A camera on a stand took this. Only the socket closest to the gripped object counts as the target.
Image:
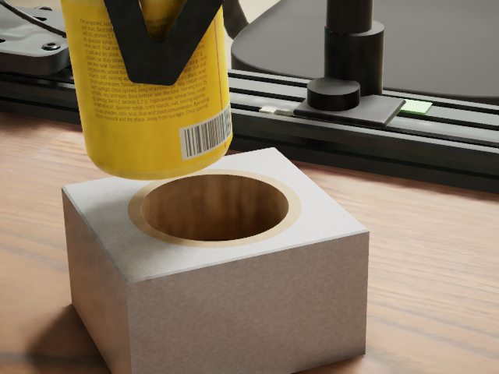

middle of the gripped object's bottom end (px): [161, 154]
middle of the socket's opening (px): [214, 205]
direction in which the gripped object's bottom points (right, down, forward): [0.08, 0.90, 0.42]
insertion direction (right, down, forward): [0.01, 0.90, 0.43]
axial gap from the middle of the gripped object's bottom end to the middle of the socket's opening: 20.3 mm
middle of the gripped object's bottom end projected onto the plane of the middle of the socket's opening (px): [163, 207]
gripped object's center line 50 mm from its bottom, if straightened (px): [154, 13]

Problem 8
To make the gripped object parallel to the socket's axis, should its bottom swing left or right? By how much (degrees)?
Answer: left, 4°

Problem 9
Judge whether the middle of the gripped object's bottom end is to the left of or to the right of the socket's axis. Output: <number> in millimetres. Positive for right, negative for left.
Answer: -17.9

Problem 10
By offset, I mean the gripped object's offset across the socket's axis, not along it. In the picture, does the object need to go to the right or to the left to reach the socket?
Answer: It needs to go to the right.
